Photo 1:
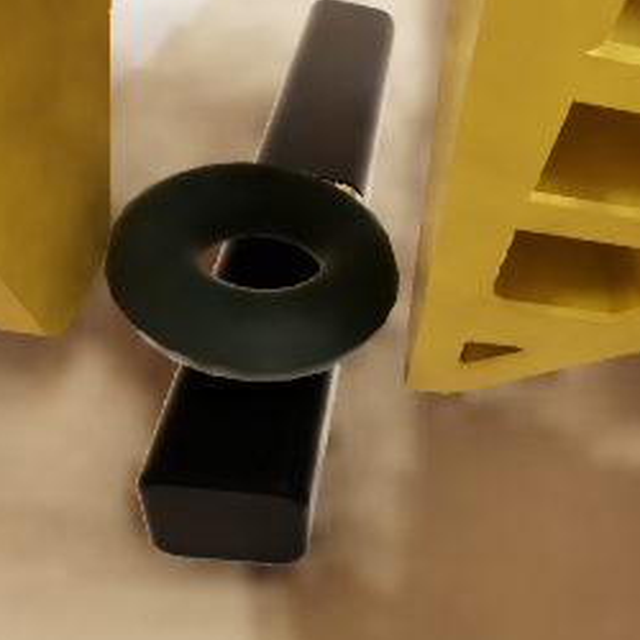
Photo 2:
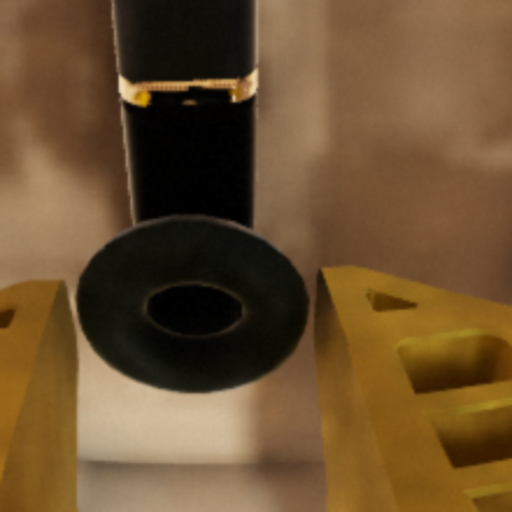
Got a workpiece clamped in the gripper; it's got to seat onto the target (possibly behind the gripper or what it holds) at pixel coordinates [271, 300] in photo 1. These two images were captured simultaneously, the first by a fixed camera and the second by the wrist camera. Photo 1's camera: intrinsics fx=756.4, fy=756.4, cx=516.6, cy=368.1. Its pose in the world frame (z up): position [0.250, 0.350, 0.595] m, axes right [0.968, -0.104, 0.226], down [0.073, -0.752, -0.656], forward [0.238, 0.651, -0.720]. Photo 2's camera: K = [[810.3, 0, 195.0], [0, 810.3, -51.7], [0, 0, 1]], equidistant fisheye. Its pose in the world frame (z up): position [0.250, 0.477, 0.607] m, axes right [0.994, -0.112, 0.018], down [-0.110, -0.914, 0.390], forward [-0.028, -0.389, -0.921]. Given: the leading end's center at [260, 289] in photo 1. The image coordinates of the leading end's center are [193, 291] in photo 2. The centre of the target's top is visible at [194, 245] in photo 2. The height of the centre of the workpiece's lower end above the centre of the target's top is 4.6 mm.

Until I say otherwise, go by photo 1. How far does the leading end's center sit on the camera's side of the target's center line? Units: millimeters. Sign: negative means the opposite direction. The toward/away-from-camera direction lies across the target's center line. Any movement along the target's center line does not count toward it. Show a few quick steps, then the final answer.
Photo 1: leading end at [260, 289], target at [271, 300]
Photo 2: leading end at [193, 291], target at [194, 245]
Let g be the gap along the axis, d the offset away from photo 1's camera, and s the offset to the right in photo 1
s ≈ -1.0 mm
In photo 1 it looks 1.1 mm out along the axis: 0.72 g + 0.7 d + 0.01 s = 1.1
In photo 2 it looks 5.5 mm out along the axis: 0.69 g - 0.7 d - 0.15 s = 5.5
Solving: g = 4.6 mm, d = -3.1 mm
=> 3.1
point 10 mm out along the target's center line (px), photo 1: [270, 225]
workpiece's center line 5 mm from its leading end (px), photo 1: [260, 249]
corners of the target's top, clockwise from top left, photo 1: [250, 166], [361, 186], [301, 492], [135, 475]
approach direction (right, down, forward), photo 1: [-0.23, 0.66, 0.72]
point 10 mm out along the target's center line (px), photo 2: [196, 307]
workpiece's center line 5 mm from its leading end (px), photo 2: [193, 322]
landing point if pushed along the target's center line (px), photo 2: [192, 264]
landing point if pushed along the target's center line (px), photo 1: [261, 322]
